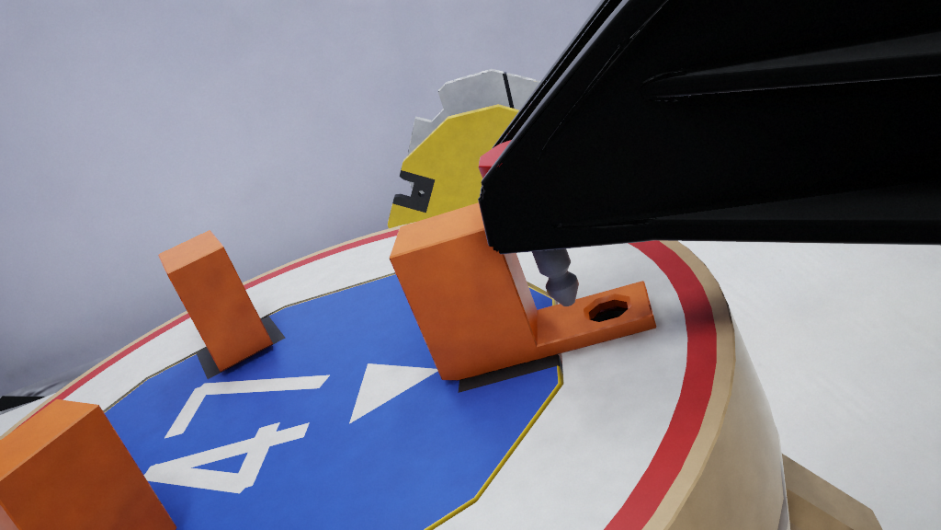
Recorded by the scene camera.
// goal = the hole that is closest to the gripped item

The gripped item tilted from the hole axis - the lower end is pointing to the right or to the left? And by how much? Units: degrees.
Right, 1°

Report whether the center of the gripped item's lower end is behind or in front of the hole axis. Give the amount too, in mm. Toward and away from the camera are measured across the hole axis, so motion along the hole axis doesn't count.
In front, 4.7 mm

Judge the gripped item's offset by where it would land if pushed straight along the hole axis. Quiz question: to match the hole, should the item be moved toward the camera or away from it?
Away from it
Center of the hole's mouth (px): [607, 308]
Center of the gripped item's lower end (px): [569, 304]
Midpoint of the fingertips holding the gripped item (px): [487, 148]
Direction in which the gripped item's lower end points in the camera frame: [0.36, 0.85, 0.39]
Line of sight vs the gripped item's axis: 62°
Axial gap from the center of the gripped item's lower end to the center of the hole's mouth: 5.8 mm
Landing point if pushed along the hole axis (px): [578, 330]
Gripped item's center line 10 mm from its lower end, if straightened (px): [553, 257]
